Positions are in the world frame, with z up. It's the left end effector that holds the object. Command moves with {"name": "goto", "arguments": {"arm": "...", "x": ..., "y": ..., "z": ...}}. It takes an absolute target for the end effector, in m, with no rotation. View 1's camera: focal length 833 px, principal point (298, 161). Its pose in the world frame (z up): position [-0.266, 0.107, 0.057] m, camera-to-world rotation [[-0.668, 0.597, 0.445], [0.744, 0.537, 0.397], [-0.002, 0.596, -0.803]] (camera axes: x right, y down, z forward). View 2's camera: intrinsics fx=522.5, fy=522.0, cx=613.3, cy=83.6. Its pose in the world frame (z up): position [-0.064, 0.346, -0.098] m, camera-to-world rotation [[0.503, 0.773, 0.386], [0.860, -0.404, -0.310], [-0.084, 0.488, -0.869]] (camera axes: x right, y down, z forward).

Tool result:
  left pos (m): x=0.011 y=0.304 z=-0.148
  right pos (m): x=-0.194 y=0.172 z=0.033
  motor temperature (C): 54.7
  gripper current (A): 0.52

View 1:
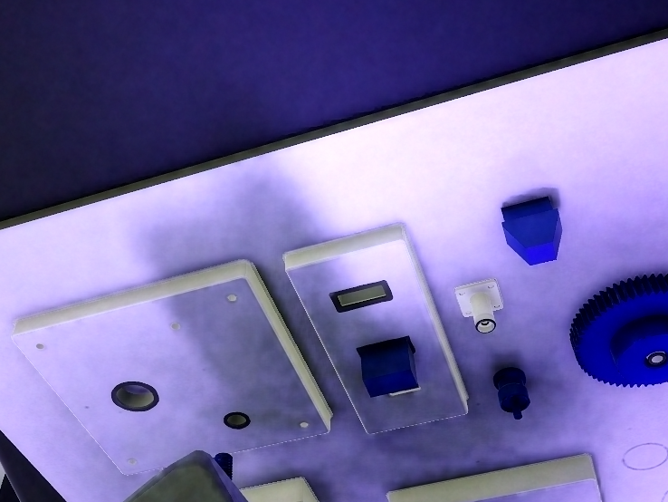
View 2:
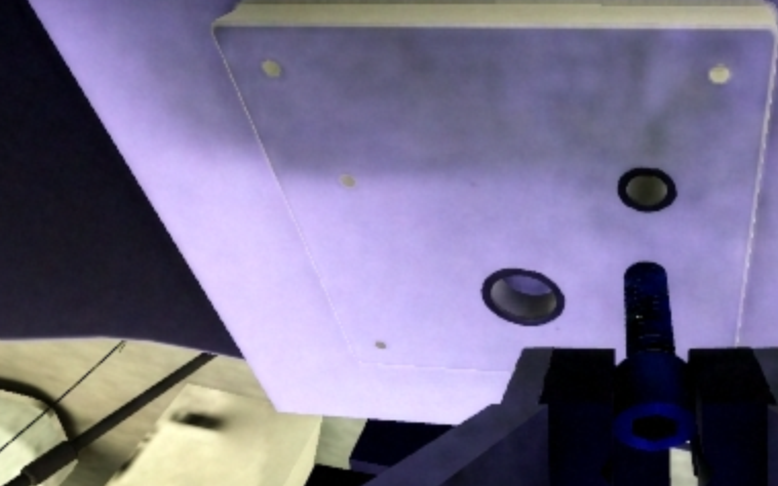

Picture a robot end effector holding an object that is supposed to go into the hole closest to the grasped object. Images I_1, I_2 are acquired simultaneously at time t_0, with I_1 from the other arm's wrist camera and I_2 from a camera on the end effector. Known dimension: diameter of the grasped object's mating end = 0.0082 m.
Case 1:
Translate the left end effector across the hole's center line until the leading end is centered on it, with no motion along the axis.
{"name": "goto", "arguments": {"arm": "left", "x": 0.006, "y": 0.306, "z": -0.148}}
